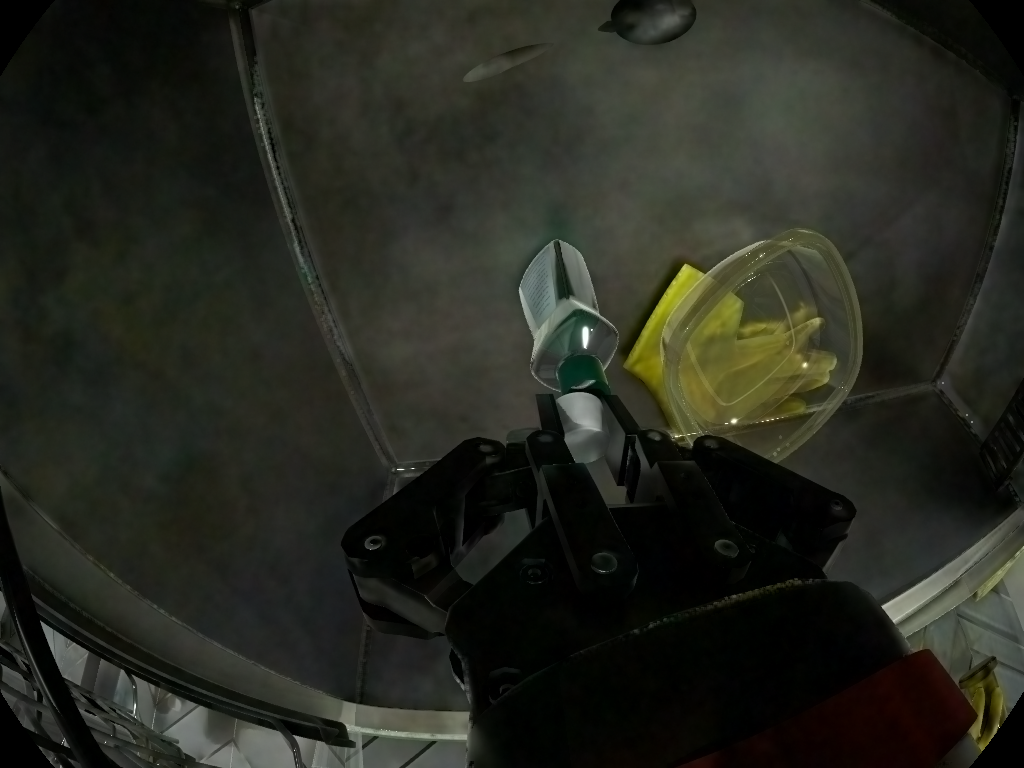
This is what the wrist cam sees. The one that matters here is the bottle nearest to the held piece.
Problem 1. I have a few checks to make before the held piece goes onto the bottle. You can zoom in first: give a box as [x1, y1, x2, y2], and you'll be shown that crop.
[500, 330, 650, 480]
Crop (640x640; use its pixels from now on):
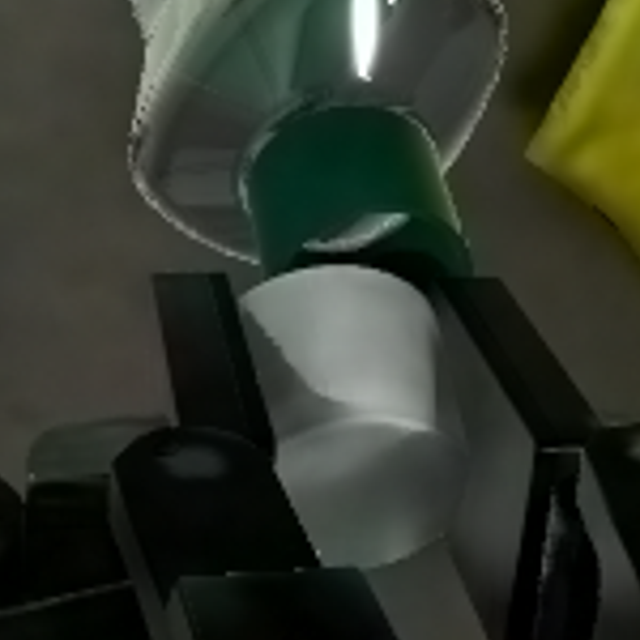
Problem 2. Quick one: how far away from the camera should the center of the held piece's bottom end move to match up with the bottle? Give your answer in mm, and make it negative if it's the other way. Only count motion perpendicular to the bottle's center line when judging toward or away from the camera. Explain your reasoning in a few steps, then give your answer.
Leading end at [320, 348], bottle at [371, 287]
Gap along the axis ≈ 4.4 mm
Pushed straight on, it lands at [313, 318]
Its miss has a component of 15.1 px away from the camera
Scale that way ≈ 7.5 px/mm
Offset = 15.1 / 7.5 = 2.0 mm
Answer: -2.0
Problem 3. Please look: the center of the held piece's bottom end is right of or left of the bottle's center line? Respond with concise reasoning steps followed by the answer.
Leading end at [320, 348], bottle at [371, 287]
Gap along the axis ≈ 4.4 mm
Pushed straight on, it lands at [313, 318]
Its miss has a component of 63.7 px left
Scale that way ≈ 10.29 px/mm
Offset = 63.7 / 10.29 = 6.2 mm
Answer: left
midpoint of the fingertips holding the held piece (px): [313, 385]
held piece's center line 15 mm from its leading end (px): [344, 471]
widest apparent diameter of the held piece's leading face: 238 px
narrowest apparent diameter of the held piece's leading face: 157 px
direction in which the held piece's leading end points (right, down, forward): [-0.04, -0.69, 0.72]
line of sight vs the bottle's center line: 43°
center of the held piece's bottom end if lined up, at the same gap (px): [380, 317]
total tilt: 4°
